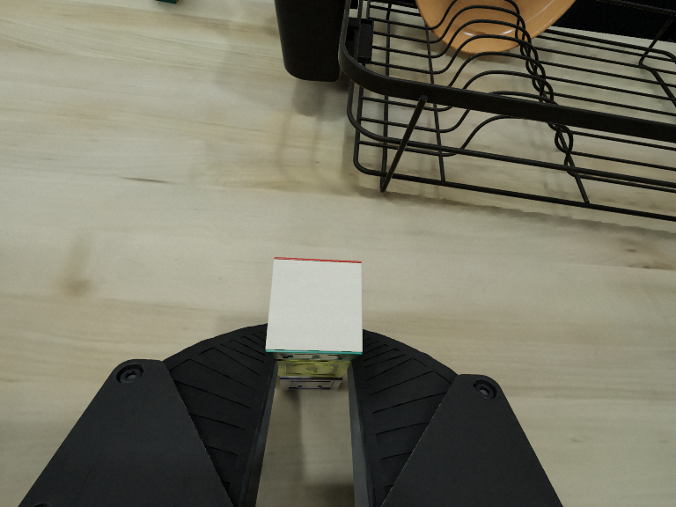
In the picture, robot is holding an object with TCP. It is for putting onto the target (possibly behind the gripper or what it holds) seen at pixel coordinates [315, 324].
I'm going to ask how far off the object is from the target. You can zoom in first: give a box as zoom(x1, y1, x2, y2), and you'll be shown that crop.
zoom(250, 280, 390, 420)
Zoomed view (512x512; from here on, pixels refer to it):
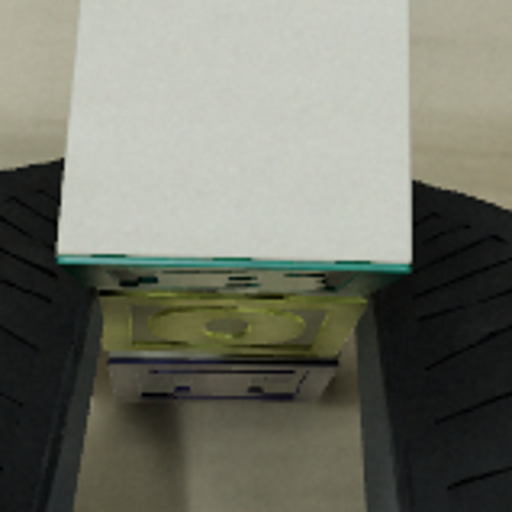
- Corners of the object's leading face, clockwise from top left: (109, 6), (368, 17), (367, 295), (85, 288)
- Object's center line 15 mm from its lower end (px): (238, 119)
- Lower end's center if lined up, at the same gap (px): (240, 147)
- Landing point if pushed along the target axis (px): (232, 160)
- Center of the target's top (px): (237, 161)
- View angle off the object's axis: 10.0 degrees
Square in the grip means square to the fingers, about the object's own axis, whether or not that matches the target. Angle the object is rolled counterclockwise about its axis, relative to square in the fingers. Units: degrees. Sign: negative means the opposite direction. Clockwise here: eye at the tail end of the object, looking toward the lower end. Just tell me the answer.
+1.2
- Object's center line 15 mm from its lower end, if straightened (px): (241, 94)
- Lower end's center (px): (234, 146)
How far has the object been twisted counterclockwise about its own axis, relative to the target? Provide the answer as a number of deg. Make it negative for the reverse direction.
+0.3
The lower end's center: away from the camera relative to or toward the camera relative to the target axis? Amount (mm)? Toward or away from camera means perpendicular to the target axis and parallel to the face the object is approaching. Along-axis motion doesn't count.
0 mm
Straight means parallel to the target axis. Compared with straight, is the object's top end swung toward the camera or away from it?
The top end is swung toward the camera.
